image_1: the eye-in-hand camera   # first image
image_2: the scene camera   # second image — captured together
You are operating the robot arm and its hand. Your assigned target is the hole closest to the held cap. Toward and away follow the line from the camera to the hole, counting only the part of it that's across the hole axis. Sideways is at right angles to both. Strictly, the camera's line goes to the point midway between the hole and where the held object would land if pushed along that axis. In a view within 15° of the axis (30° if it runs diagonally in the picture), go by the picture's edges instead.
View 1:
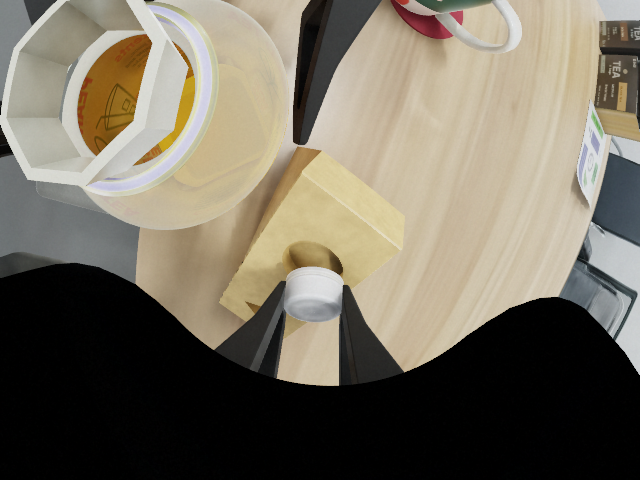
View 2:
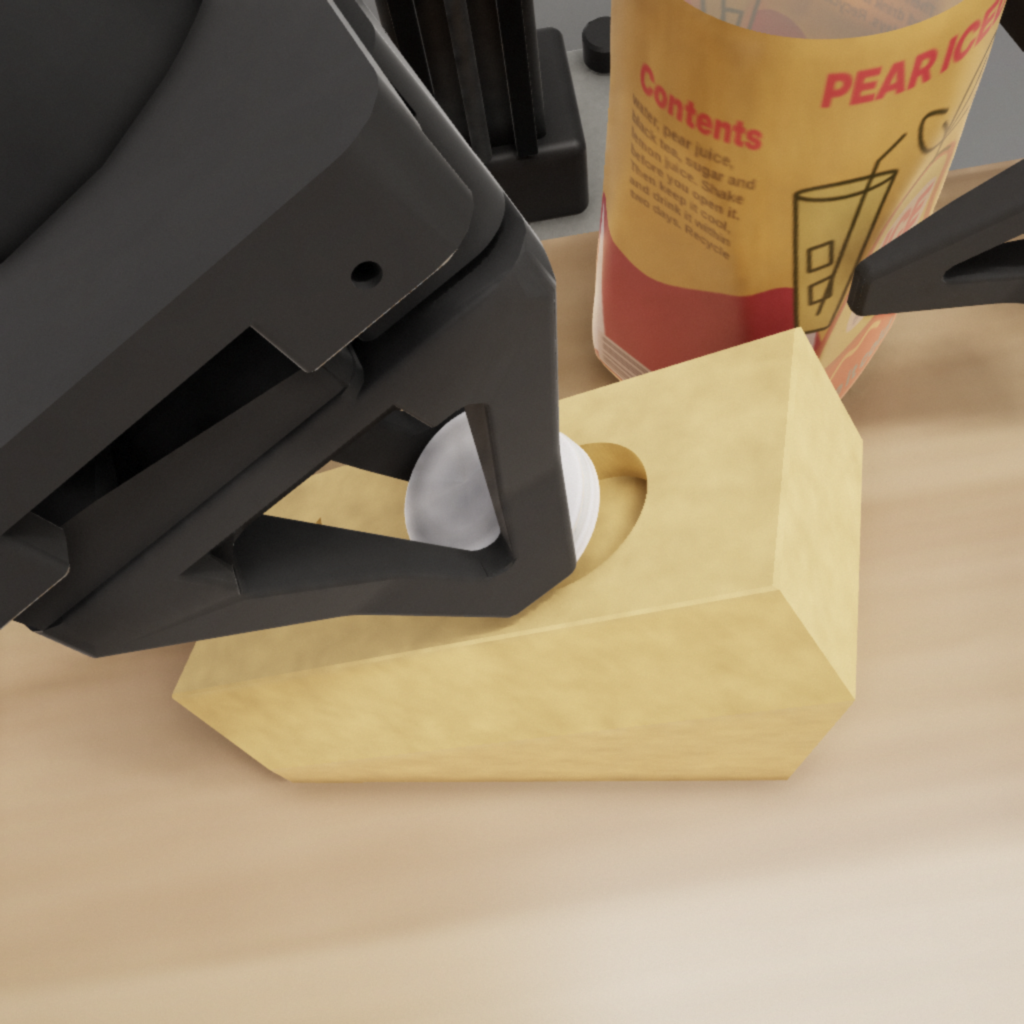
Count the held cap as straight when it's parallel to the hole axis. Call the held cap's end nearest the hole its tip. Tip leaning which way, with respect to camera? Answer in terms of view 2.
Away from the camera.

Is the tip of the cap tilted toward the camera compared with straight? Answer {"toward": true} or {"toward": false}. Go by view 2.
{"toward": false}

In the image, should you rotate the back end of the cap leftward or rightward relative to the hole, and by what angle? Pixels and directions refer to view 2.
Rightward, 13.7°

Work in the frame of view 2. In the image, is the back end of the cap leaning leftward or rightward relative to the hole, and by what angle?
Leftward, 13.7°

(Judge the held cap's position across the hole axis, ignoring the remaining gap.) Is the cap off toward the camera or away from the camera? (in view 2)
toward the camera

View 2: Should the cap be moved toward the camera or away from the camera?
away from the camera

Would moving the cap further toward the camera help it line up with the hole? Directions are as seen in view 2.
No

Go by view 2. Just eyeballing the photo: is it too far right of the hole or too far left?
It's too far left.

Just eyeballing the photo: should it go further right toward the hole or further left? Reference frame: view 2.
It should go further right.
